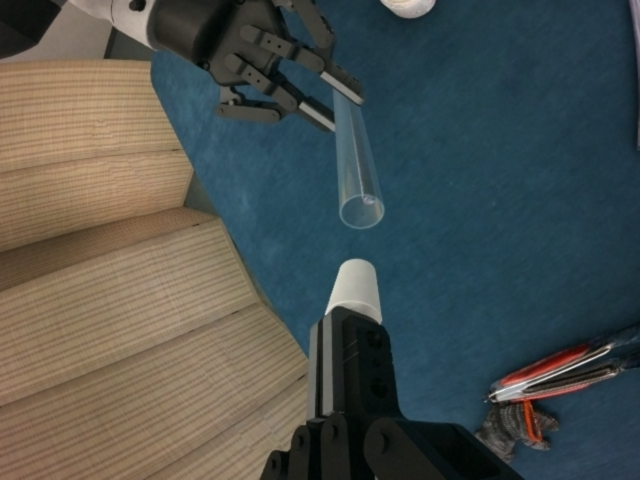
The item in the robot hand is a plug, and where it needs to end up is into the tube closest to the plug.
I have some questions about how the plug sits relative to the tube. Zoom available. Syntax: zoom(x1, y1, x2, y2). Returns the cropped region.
zoom(240, 130, 450, 340)
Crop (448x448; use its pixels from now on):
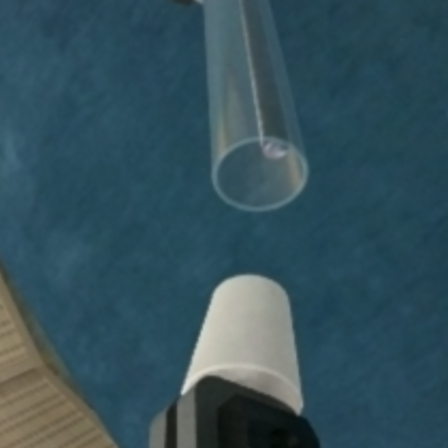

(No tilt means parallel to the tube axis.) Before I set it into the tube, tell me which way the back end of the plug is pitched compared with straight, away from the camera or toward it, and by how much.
Toward the camera by 6°

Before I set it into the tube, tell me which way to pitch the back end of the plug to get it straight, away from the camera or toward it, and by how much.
Away from the camera by 6°

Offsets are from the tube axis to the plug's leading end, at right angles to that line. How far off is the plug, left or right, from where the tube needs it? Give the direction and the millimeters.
4.6 mm left

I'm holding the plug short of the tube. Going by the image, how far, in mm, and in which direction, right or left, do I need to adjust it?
4.6 mm, right

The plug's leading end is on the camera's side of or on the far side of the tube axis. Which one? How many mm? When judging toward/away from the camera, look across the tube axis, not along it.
8.6 mm to the far side

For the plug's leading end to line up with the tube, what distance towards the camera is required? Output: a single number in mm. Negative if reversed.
8.6

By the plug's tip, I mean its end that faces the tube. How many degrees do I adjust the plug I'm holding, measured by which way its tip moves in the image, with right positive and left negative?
-6°

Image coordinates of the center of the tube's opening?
x=260, y=176

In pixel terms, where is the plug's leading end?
x=250, y=301

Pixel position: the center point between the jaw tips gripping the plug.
x=228, y=444

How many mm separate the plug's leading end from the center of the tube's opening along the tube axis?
27.4 mm

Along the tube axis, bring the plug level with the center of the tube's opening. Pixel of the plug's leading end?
x=243, y=207
